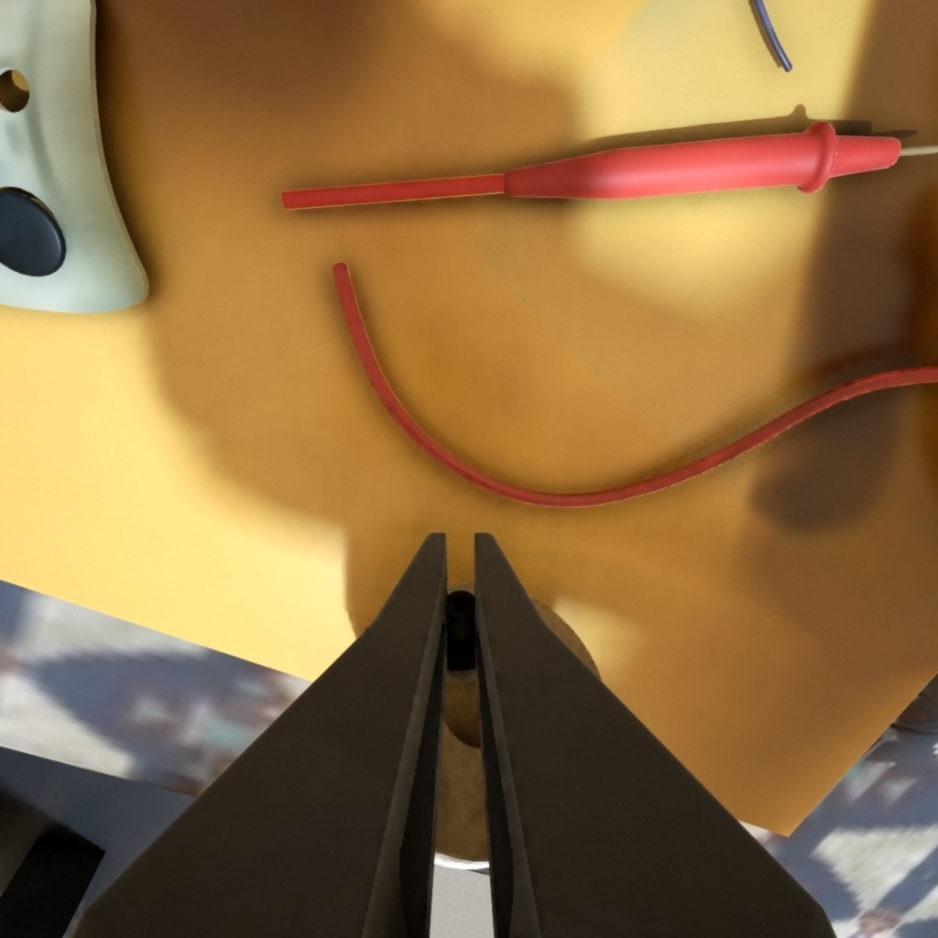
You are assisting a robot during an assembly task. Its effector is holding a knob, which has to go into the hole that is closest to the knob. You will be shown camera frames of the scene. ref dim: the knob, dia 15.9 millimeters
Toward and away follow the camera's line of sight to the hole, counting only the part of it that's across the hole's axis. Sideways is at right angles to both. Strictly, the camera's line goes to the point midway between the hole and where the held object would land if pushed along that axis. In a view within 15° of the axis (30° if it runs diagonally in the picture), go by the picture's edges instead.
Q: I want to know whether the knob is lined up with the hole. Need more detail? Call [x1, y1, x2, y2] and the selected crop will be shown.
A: [360, 510, 610, 760]
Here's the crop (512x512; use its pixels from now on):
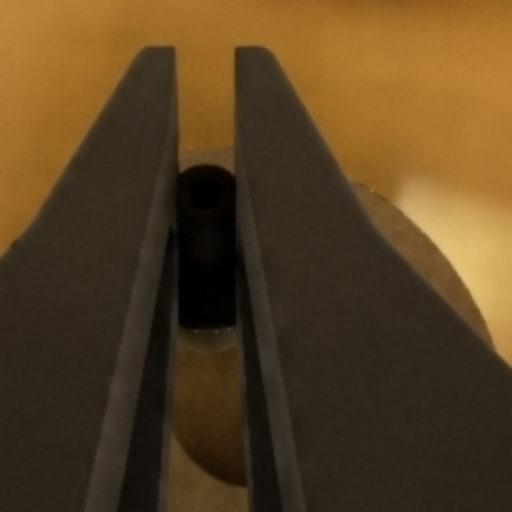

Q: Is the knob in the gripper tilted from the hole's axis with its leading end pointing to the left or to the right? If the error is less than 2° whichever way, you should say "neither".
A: Right

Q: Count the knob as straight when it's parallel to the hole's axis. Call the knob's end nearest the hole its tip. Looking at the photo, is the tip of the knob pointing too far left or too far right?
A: It's pointing too far right.
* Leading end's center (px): (209, 305)
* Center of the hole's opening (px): (251, 393)
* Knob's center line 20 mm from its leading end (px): (205, 199)
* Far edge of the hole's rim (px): (288, 318)
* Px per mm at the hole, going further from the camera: 8.7
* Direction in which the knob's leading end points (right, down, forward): [0.01, 0.70, 0.72]
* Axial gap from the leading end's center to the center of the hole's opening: 22.7 mm
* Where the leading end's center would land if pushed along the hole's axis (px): (179, 373)
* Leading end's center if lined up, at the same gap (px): (291, 328)
